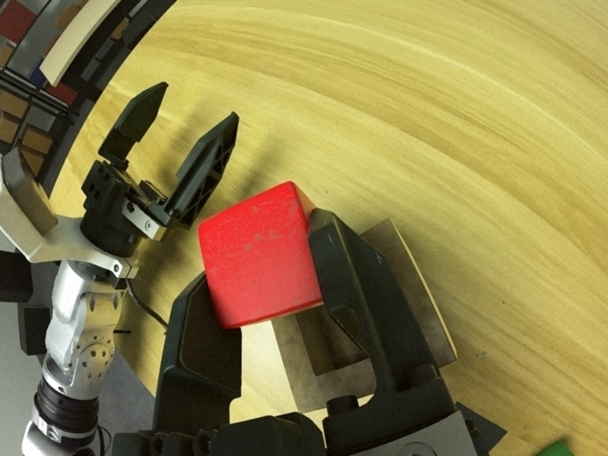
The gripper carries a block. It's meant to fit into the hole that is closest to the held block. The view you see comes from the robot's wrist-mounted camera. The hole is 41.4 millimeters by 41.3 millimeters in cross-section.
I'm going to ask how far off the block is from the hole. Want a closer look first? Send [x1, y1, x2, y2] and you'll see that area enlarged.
[110, 116, 450, 456]
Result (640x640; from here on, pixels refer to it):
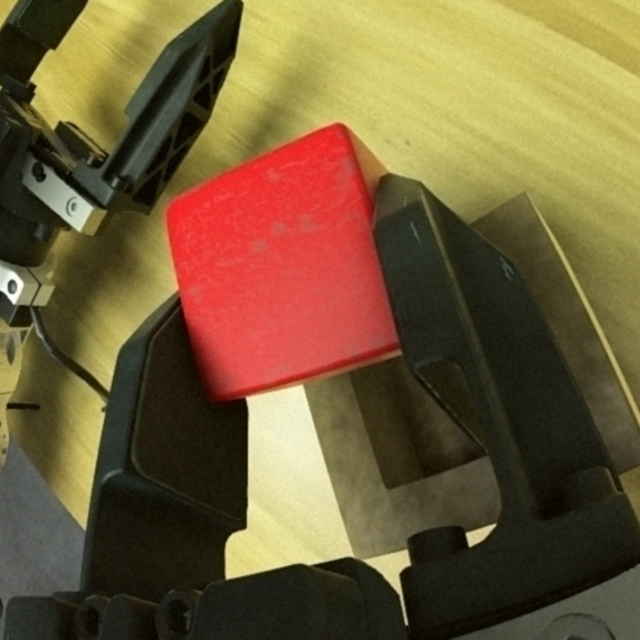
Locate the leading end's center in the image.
[347, 284]
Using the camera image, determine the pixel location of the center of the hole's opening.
[433, 383]
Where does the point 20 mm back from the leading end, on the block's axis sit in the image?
[314, 276]
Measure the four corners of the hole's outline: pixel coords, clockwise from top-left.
[338, 339], [477, 267], [547, 430], [386, 491]
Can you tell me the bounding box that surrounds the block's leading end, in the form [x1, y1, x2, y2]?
[256, 177, 453, 386]
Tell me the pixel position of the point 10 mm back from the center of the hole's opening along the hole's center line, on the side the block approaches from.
[415, 381]
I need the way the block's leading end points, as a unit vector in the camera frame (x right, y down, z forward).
[0.30, 0.21, 0.93]
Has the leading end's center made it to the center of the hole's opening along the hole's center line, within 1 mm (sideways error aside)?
No
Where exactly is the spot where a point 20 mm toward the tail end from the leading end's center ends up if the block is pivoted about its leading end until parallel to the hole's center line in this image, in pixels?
[296, 263]
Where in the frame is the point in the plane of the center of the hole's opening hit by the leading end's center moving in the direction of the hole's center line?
[370, 293]
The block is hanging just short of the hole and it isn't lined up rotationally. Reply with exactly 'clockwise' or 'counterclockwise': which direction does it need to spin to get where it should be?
counterclockwise
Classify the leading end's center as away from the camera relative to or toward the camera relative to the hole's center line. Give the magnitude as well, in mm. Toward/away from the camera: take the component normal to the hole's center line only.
23.5 mm away
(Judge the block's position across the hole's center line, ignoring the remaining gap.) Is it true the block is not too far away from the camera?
No
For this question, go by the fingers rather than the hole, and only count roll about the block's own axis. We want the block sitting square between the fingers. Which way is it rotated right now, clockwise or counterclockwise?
Right now it's rotated clockwise, by 5°.
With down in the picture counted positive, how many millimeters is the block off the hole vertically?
-17.3 mm
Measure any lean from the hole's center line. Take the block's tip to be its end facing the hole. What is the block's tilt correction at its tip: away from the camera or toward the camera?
The tip needs 15° toward the camera.
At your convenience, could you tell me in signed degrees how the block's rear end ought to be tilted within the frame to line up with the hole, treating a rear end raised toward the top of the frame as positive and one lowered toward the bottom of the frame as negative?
+5°
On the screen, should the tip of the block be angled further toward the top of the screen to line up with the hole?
No
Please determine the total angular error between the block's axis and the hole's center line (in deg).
15
